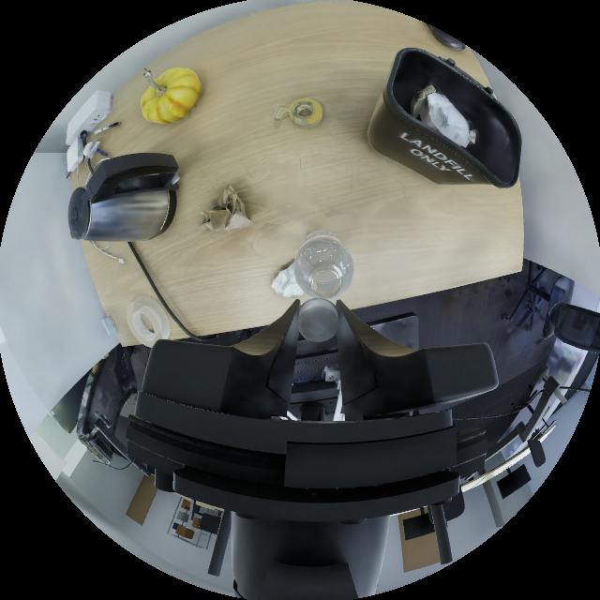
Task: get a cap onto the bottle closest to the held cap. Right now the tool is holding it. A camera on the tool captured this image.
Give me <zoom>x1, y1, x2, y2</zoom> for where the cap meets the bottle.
<zoom>270, 250, 370, 350</zoom>
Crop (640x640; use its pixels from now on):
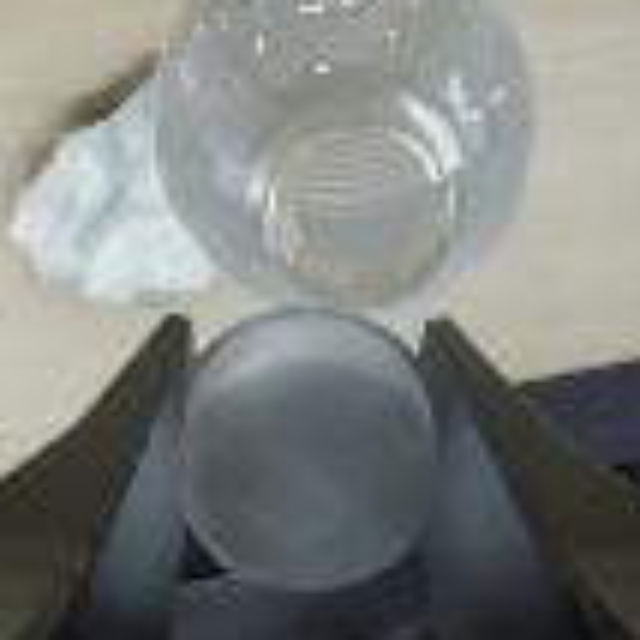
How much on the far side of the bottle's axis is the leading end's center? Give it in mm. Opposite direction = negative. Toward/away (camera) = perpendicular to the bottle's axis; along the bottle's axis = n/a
10.8
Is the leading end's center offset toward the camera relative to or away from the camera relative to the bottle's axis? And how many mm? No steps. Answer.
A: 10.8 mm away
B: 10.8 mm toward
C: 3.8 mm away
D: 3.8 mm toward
A
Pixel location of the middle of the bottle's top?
(359, 220)
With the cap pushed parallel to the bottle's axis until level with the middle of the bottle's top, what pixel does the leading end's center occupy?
(305, 303)
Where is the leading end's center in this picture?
(306, 428)
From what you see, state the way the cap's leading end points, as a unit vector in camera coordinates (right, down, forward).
[0.07, -0.37, 0.93]
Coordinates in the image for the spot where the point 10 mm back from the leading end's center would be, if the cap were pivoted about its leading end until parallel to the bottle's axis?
(307, 474)
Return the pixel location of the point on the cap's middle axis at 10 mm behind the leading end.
(307, 473)
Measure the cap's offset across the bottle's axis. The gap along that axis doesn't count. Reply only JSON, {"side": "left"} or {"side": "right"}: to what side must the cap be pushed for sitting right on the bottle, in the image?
{"side": "right"}
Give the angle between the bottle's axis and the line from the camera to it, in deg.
19 degrees
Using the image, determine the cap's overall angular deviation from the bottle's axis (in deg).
1 degree
